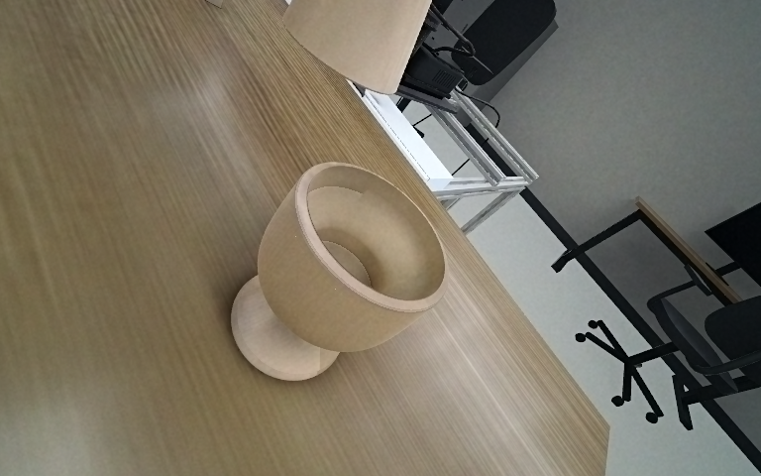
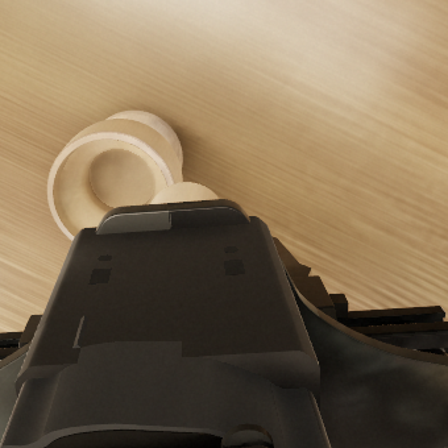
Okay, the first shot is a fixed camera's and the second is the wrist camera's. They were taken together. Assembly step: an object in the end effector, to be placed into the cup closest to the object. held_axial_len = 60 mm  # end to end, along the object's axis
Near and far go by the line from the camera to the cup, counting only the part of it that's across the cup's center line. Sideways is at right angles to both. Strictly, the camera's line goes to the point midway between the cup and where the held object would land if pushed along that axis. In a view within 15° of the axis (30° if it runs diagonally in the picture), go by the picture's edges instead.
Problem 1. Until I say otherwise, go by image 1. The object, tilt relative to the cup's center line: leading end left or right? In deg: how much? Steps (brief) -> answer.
Leading end at (343, 56)
10 mm back along its center line: (367, 3)
If it were straight, that would be at (370, 6)
The difference has a component of 4.3 px left
At about 5.89 px/mm, that's 4.3 / 5.89 = 0.7 mm
Its rear end leans asin(0.7 / 10) = 4° that way, so its leading end points right
Answer: right, 4°

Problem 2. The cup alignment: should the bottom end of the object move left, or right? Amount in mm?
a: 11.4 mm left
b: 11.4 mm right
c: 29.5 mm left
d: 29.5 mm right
d

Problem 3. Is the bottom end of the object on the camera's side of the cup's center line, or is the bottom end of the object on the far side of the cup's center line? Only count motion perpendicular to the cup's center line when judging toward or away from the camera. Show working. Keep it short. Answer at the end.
Image 1: leading end at (343, 56), cup at (382, 227)
Image 2: leading end at (186, 219), cup at (110, 196)
Let g be the gap along the axis, d the offset away from image 1's camera, and s the offset to the right in image 1
s ≈ -29.5 mm
In image 1 it looks 19.4 mm out along the axis: 0.83 g + 0.54 d + 0.12 s = 19.4
In image 2 it looks 24.0 mm across the axis (right is positive): 0.65 d - 0.76 s = 24.0
Solving: g = 26.1 mm, d = 2.4 mm
Answer: far side

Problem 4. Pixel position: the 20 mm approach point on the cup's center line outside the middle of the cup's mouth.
(433, 173)

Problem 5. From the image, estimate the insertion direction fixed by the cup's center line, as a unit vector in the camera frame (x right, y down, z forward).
[-0.57, 0.58, 0.58]

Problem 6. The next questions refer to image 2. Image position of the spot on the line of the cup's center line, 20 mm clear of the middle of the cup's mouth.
(99, 215)

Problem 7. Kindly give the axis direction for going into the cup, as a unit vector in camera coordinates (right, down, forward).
[0.12, -0.36, 0.92]

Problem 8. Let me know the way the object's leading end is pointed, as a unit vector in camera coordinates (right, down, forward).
[0.05, -0.37, 0.93]

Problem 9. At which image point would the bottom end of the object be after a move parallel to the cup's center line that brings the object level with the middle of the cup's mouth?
(192, 194)

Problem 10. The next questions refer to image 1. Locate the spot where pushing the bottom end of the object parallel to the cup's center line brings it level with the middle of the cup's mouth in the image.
(290, 152)
